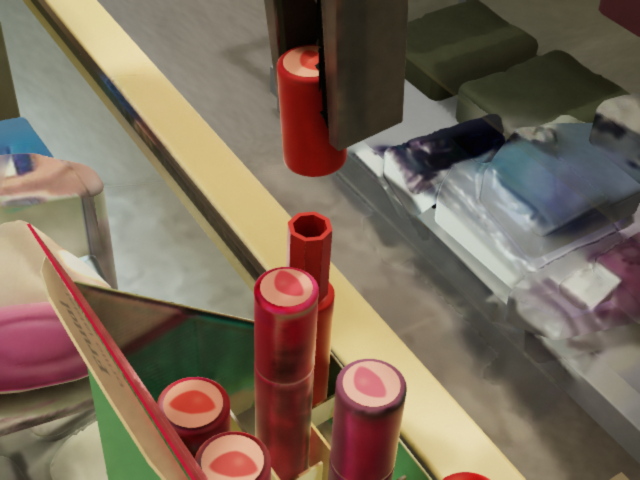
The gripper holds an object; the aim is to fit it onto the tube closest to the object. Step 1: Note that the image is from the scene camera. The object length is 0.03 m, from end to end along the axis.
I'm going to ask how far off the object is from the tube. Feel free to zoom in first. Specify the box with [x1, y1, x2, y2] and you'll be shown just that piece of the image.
[160, 0, 480, 320]
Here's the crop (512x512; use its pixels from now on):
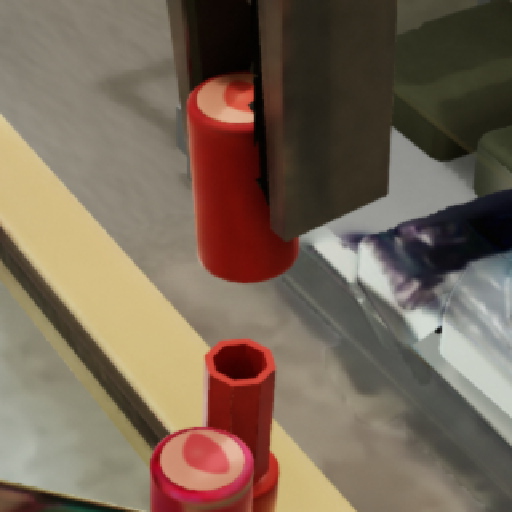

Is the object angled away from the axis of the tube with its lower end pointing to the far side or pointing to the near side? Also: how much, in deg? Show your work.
Lower end at (248, 252)
30 mm back along its center line: (241, 98)
If it were straight, that would be at (255, 97)
The difference has a component of 1.2 px to the near side
At about 3.55 px/mm, that's 1.2 / 3.55 = 0.3 mm
Its top leans asin(0.3 / 30) = 1° that way, so its lower end points to the far side
=> 1 deg to the far side
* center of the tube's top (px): (240, 361)
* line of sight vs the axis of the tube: 48 deg
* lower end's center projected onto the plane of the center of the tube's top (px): (243, 363)
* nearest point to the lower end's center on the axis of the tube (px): (245, 250)
